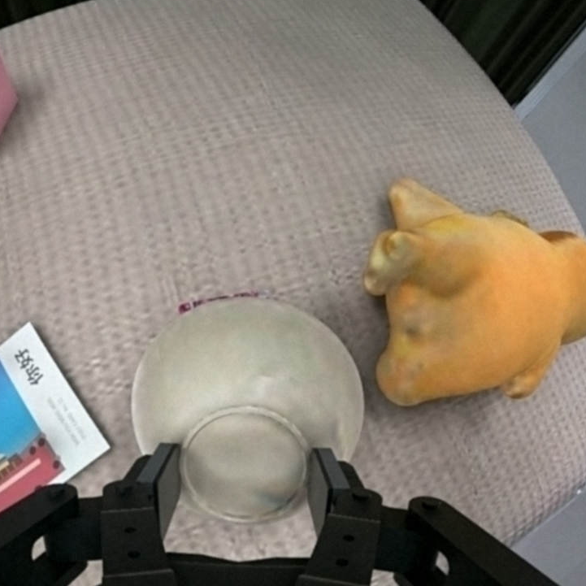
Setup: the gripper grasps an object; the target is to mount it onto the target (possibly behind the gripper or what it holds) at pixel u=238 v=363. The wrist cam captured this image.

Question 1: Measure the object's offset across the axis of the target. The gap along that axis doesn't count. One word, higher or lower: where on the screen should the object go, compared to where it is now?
higher
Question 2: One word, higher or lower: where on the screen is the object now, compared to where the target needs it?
lower
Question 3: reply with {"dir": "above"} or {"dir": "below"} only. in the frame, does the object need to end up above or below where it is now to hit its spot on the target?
{"dir": "above"}
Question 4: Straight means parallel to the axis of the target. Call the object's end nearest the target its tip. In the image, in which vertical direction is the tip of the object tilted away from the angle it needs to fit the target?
Up
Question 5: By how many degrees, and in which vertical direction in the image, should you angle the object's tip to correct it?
25° down
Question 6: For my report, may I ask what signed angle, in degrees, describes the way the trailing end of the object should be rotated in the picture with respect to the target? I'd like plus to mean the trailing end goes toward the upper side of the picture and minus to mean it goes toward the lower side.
+25°
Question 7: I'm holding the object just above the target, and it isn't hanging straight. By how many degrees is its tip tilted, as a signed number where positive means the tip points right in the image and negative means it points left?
8°
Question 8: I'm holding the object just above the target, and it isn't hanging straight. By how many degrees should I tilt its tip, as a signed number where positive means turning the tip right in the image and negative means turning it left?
-8°
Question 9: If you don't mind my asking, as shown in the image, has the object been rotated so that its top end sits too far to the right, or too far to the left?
Its top end sits 8° too far to the left.
